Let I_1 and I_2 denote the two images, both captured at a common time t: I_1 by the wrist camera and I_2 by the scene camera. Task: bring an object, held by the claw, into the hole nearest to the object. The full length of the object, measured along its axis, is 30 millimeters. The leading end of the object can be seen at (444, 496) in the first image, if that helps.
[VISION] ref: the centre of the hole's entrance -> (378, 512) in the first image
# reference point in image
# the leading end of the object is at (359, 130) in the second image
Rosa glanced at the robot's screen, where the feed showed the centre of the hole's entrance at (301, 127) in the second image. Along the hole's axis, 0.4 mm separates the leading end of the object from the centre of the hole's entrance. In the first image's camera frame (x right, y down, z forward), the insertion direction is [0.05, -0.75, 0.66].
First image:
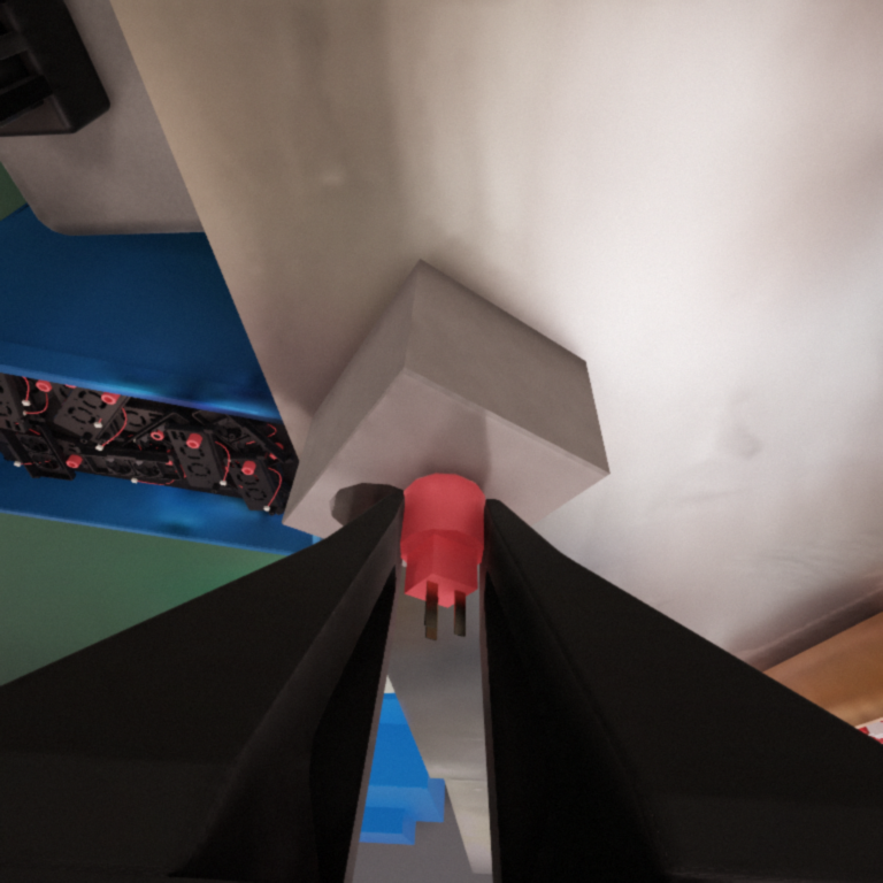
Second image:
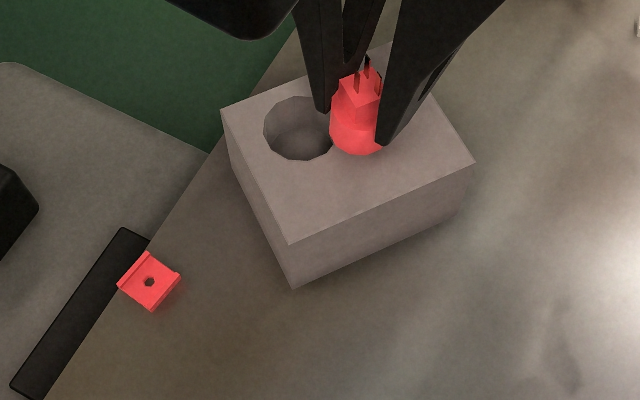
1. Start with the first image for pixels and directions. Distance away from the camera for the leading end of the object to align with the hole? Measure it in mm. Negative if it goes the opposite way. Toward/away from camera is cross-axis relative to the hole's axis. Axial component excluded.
9
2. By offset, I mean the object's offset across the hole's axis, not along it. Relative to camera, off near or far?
Near
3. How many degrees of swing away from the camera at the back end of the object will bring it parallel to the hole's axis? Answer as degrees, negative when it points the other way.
1
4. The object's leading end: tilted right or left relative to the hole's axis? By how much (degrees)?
left, 1 degree
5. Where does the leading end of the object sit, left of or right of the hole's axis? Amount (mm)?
right, 14 mm
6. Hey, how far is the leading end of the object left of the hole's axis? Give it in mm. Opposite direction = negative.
-14
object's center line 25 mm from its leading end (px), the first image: (439, 609)
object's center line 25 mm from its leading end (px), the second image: (365, 79)
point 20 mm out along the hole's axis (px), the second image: (299, 87)
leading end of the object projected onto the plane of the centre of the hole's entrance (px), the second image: (359, 131)
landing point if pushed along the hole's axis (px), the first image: (444, 495)
